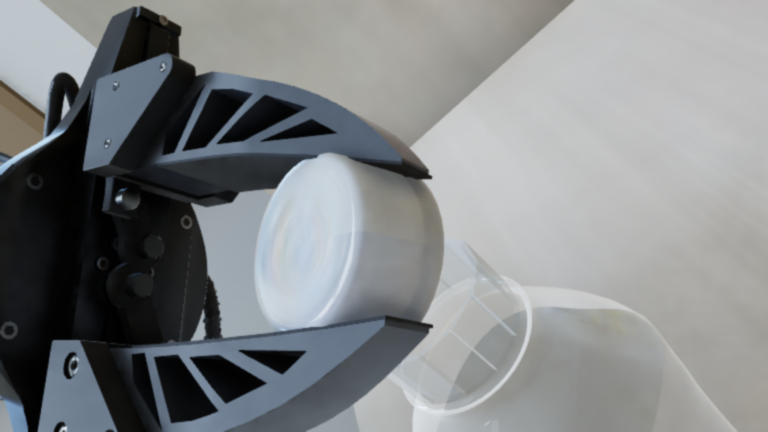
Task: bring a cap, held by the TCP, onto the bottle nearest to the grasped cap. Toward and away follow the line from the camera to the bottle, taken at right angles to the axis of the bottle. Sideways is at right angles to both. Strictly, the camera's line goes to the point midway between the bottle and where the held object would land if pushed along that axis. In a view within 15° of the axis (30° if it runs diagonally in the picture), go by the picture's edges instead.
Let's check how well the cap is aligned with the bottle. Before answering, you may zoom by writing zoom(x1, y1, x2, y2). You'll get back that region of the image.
zoom(220, 90, 540, 410)
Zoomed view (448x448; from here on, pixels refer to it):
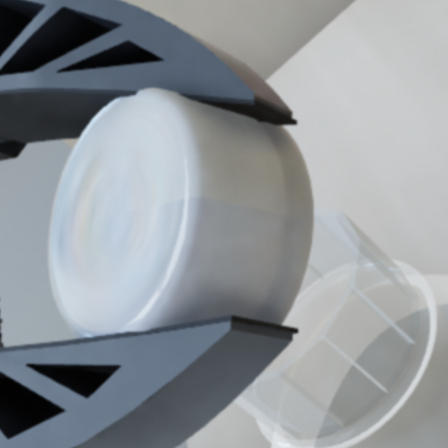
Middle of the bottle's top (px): (271,292)
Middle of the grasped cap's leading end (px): (223,238)
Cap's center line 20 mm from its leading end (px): (117,215)
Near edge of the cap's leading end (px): (302,293)
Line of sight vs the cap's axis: 51°
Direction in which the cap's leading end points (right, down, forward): [0.76, 0.20, 0.62]
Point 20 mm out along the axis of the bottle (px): (190,222)
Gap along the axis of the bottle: 14.5 mm
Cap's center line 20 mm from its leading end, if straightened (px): (135,161)
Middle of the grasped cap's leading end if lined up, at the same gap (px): (214,242)
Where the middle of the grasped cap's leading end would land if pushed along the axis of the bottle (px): (281,289)
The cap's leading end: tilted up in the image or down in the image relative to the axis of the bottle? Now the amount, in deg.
Up, 22°
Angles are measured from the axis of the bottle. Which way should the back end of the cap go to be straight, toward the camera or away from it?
Away from the camera, by 12°.
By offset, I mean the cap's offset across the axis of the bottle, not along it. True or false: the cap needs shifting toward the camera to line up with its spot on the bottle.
False
